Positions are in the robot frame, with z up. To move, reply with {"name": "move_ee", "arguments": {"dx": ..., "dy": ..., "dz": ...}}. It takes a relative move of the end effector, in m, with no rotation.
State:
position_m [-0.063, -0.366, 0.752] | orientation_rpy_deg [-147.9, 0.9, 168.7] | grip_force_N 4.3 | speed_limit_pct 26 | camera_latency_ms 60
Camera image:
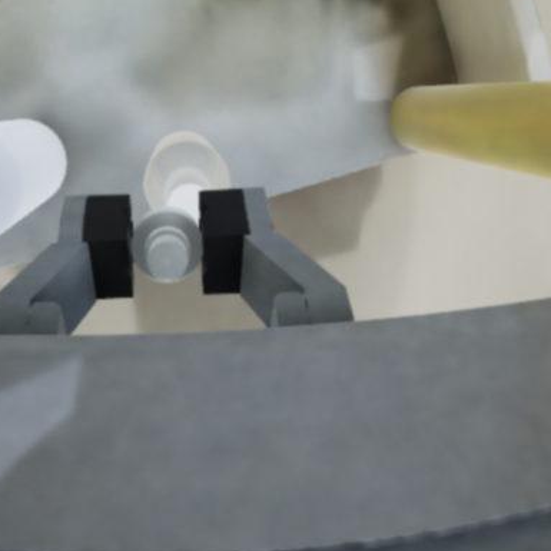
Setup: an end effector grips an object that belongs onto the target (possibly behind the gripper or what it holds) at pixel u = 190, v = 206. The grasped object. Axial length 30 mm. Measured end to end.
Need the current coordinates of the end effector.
[-0.063, -0.366, 0.752]

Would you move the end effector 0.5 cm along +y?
{"name": "move_ee", "arguments": {"dx": 0.000, "dy": 0.005, "dz": 0.000}}
